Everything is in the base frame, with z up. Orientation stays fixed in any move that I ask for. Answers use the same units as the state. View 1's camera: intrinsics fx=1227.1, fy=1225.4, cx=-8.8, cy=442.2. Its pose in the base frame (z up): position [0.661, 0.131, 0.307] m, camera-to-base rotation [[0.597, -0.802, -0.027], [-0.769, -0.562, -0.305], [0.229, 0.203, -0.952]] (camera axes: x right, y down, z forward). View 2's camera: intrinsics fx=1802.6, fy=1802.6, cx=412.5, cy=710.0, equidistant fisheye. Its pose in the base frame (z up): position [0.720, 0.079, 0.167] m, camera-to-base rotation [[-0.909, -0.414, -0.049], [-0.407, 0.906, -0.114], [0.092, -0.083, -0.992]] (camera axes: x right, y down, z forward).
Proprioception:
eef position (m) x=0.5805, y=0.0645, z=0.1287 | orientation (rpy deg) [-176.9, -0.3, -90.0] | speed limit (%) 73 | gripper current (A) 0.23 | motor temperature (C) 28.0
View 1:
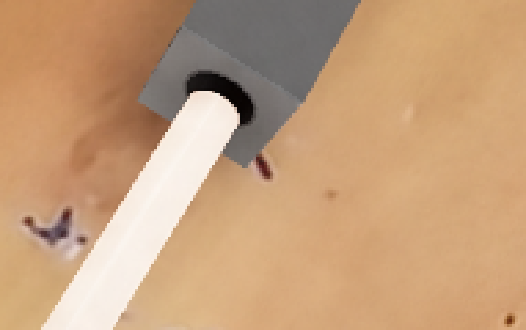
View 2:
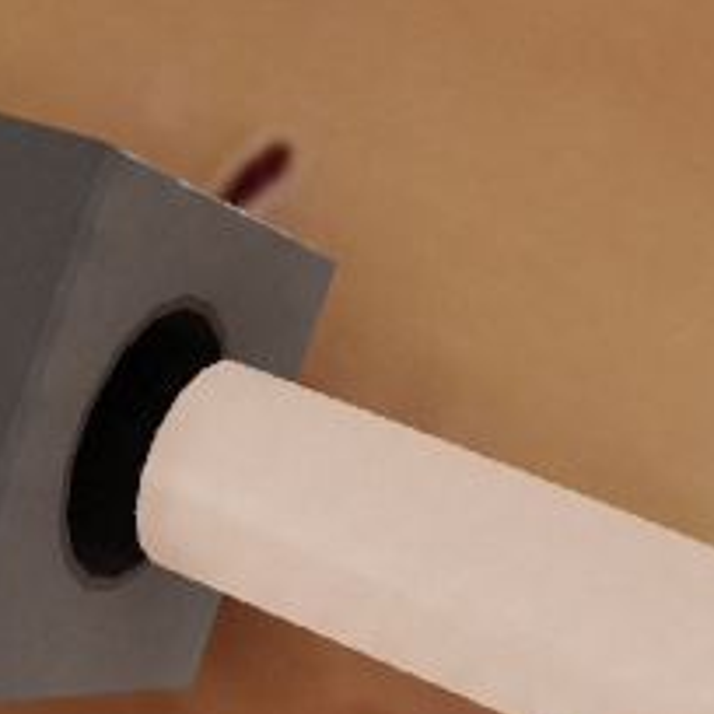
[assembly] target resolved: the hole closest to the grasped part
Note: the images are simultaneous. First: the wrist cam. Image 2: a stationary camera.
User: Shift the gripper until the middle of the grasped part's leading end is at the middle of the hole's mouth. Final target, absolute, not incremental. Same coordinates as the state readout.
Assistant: x=0.5831, y=0.0646, z=0.1280
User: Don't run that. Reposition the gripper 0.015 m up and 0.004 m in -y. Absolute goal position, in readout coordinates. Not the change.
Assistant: x=0.5805, y=0.0605, z=0.1437
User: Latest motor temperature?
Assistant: 28.0 C
